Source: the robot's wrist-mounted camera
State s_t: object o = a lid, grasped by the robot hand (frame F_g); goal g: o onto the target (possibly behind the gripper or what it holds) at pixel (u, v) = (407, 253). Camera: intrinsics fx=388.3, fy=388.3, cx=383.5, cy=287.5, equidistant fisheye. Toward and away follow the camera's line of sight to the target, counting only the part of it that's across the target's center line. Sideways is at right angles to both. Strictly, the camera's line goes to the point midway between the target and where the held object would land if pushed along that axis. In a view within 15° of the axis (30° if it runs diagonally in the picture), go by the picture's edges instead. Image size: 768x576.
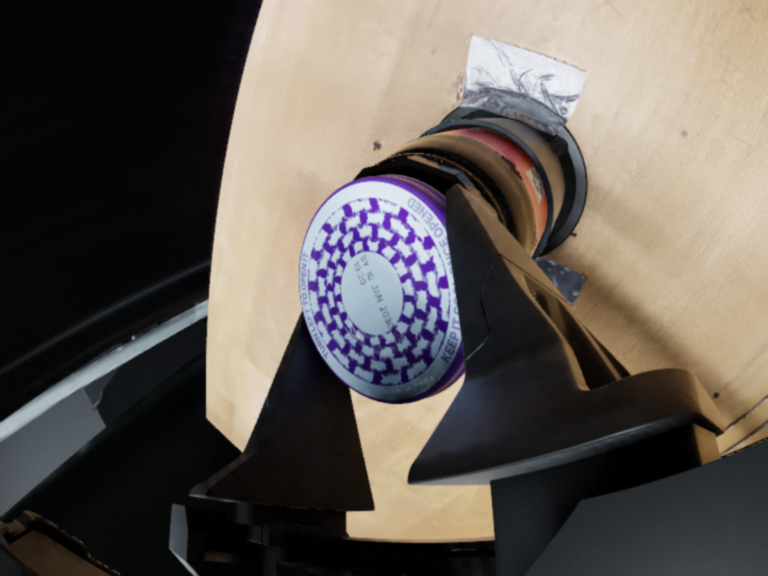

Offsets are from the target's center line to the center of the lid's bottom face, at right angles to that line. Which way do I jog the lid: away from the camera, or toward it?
toward

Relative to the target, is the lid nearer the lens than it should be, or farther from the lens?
Farther

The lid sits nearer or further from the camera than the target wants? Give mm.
Further, 4.7 mm.

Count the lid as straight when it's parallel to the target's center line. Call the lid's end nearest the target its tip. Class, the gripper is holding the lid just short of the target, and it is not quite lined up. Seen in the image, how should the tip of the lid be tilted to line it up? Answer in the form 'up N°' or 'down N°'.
up 18.6°

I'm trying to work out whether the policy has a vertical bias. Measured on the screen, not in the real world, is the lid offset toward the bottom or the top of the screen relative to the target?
Bottom

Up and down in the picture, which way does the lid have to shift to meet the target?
Up

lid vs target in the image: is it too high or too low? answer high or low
low
